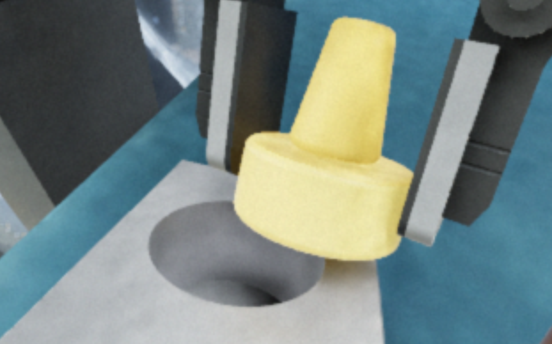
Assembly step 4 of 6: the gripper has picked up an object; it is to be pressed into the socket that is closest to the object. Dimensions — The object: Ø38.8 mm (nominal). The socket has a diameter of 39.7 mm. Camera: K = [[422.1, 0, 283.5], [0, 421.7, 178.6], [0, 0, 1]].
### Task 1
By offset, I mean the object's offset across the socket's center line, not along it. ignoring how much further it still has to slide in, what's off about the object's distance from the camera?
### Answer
it's too far
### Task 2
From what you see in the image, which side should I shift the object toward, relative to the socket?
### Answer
The left
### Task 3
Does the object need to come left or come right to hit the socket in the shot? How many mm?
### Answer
Left, 16.0 mm
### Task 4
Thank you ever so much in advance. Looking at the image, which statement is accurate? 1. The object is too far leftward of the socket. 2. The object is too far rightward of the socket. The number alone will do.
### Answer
2
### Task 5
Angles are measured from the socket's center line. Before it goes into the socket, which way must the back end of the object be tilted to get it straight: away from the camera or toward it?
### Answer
The back end must be tilted 10.5° toward the camera.
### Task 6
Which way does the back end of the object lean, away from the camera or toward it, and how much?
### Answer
Away from the camera, 10.5 degrees.
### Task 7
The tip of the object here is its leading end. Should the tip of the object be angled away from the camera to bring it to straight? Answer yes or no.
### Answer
yes
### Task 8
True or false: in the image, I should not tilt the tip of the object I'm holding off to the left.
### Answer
True
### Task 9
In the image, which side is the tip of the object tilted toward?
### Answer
Left
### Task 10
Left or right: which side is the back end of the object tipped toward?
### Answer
Right
